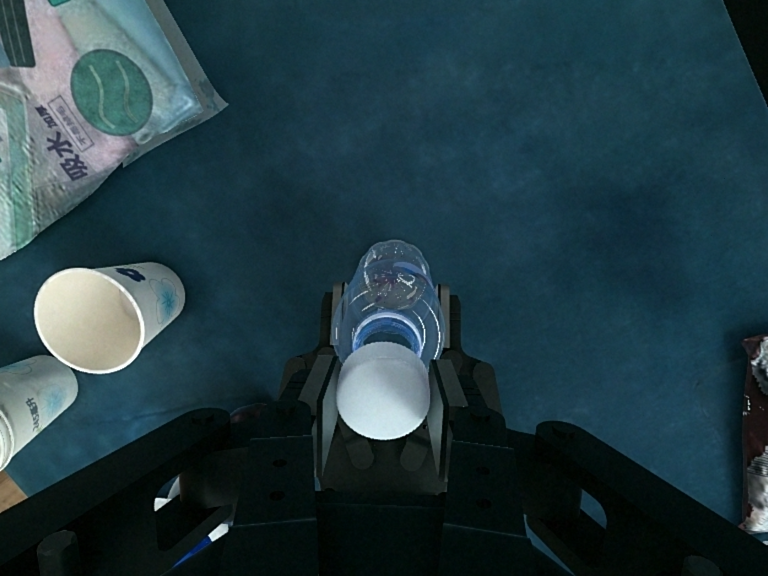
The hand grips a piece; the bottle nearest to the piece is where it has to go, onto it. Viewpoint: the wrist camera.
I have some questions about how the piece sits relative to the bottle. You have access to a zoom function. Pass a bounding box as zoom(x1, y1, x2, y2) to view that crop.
zoom(270, 270, 470, 470)
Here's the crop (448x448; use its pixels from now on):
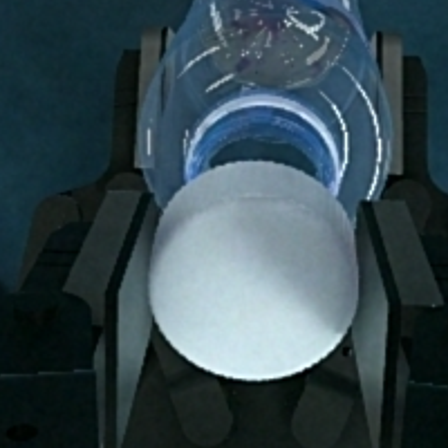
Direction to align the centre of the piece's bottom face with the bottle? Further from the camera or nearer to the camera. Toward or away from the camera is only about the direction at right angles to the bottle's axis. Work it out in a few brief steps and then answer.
Leading end at [254, 252], bottle at [260, 196]
Gap along the axis ≈ 35.7 mm
Pushed straight on, it lands at [262, 171]
Its miss has a component of 24.8 px nearer to the camera
Scale that way ≈ 4.94 px/mm
Offset = 24.8 / 4.94 = 5.0 mm
=> further
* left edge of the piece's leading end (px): [154, 243]
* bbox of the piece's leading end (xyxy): [154, 159, 355, 338]
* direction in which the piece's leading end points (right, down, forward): [0.02, -0.31, 0.95]
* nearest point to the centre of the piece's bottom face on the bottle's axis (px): [252, 281]
